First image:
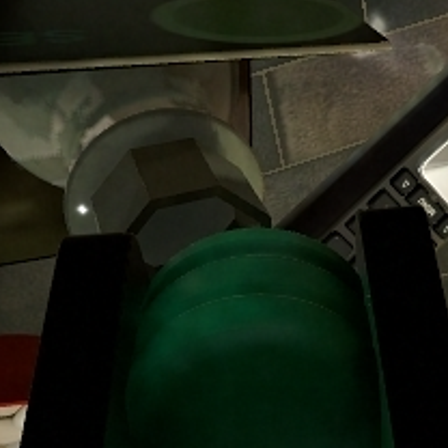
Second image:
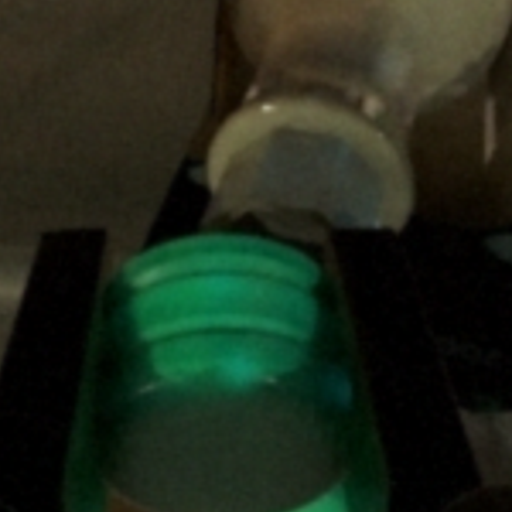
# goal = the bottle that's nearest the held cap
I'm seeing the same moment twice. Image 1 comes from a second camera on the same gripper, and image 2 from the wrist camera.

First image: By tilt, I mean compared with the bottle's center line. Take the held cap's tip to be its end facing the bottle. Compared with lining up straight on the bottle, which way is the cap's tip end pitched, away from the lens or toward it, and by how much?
Away from the lens, 6°

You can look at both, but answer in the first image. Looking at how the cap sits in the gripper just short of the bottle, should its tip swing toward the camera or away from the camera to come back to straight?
Its tip should swing 6° toward the camera.

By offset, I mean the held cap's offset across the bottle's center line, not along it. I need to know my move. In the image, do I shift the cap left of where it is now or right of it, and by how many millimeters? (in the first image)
Left of it, 3.4 mm

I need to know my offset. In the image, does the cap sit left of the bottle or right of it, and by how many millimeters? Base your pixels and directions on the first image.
Right of it, 3.4 mm

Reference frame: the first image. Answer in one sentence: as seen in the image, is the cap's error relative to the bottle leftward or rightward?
Its error is rightward.

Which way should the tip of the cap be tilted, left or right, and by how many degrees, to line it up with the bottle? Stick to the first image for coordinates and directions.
Left, 15 degrees

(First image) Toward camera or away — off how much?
3.3 mm away from the camera.
